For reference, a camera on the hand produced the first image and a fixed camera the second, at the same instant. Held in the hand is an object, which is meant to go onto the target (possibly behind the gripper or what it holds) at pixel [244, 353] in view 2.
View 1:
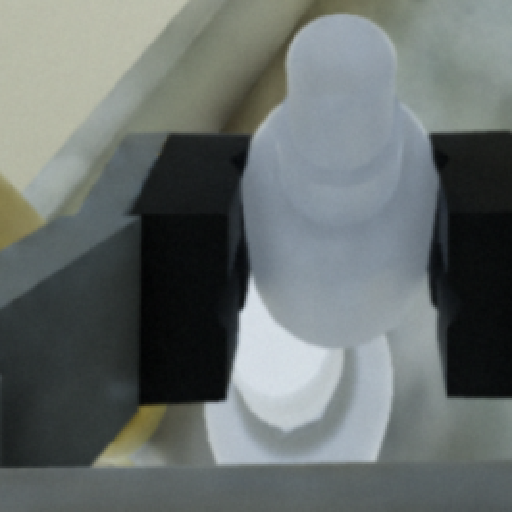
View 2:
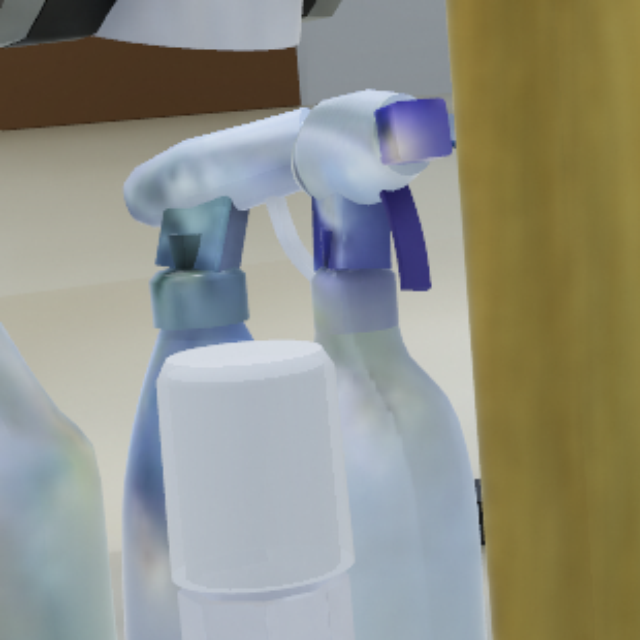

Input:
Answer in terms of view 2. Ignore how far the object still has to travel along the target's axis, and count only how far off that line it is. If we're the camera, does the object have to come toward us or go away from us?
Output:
away from us
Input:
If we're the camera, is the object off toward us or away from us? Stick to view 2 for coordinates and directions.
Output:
toward us
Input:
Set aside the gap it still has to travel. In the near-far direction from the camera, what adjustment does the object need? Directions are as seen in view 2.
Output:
Move it farther from the camera.
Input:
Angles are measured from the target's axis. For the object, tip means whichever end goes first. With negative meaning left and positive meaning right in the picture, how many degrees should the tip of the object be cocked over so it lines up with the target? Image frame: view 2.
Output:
8°
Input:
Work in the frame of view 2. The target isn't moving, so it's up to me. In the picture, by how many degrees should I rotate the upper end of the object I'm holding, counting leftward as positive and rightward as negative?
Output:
8°
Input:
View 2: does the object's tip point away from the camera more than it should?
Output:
yes
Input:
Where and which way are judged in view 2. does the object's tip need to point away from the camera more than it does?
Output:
no
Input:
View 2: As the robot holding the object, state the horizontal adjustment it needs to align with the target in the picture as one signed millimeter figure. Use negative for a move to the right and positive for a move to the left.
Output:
-3.2 mm
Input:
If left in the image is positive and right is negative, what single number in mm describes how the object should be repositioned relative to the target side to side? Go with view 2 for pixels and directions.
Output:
-3.2 mm
